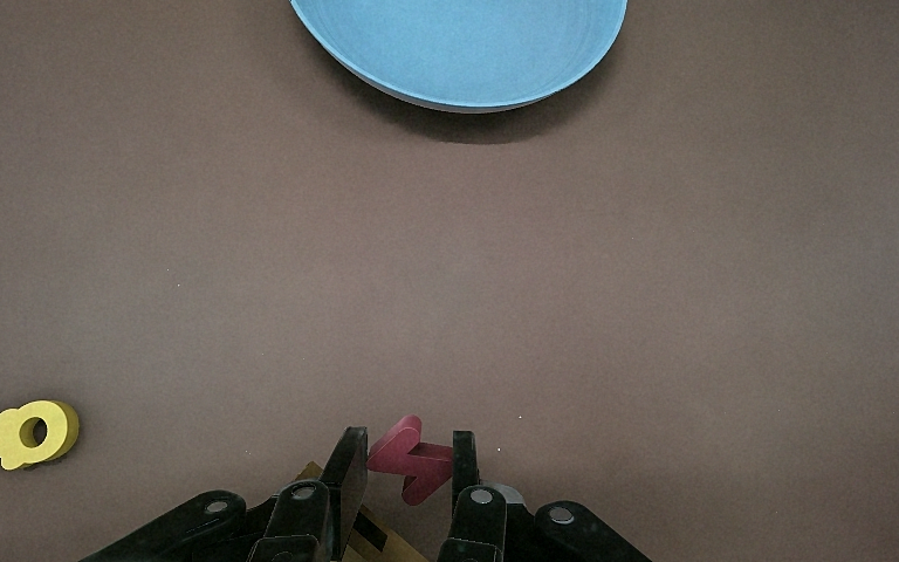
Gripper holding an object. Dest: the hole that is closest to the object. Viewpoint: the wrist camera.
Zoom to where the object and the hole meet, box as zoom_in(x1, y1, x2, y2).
zoom_in(270, 332, 500, 562)
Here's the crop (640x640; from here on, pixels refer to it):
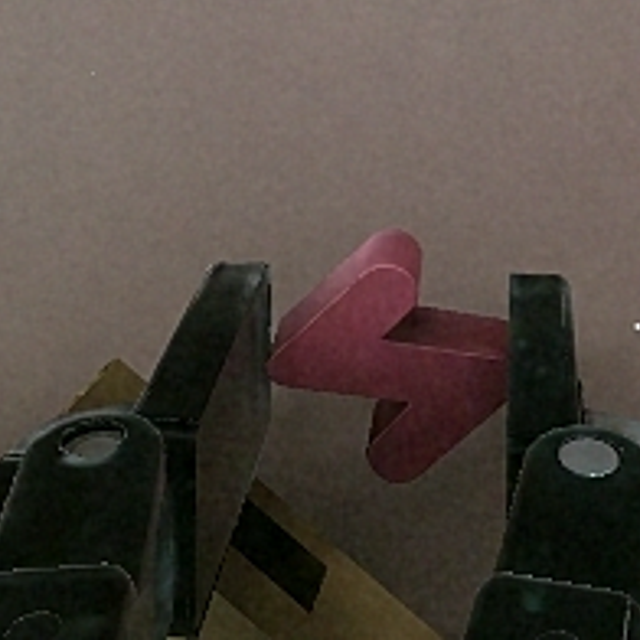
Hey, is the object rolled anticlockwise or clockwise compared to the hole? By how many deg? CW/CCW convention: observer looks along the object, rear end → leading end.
anticlockwise, 12°
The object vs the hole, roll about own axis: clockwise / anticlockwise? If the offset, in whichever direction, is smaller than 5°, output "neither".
anticlockwise
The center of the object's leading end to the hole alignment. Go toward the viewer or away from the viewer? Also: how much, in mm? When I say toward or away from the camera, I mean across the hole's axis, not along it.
toward, 7.6 mm
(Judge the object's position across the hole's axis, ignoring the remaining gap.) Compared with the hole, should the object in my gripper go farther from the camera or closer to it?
It should go closer to the camera.
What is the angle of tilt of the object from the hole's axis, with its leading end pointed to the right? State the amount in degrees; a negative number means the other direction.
-7
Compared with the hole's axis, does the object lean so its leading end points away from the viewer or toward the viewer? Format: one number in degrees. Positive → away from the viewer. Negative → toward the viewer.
+5
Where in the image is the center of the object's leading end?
[332, 411]
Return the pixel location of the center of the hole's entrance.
[238, 520]
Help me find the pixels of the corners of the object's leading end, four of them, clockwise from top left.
[270, 333], [401, 444], [395, 491], [257, 376]
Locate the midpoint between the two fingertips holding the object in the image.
[398, 357]
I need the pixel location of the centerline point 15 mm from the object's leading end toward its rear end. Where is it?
[416, 336]
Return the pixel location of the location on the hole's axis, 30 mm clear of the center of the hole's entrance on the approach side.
[397, 329]
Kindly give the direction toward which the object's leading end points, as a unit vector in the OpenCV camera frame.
[-0.70, 0.69, 0.18]
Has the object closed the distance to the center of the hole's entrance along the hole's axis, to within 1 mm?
no
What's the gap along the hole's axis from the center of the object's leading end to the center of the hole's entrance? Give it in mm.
13.7 mm
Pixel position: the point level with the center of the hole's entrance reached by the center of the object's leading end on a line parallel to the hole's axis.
[263, 494]
